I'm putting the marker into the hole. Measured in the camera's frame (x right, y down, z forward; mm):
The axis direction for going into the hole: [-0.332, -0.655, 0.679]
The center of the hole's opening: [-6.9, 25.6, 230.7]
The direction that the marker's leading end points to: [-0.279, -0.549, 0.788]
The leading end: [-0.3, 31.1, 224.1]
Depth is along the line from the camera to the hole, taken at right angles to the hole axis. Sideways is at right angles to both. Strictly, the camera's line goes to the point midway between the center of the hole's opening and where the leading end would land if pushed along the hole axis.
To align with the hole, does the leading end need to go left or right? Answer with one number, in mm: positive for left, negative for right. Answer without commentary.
4
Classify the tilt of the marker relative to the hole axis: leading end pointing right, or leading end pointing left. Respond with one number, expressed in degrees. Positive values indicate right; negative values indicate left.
1
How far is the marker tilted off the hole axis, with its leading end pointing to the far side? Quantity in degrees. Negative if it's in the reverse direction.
9
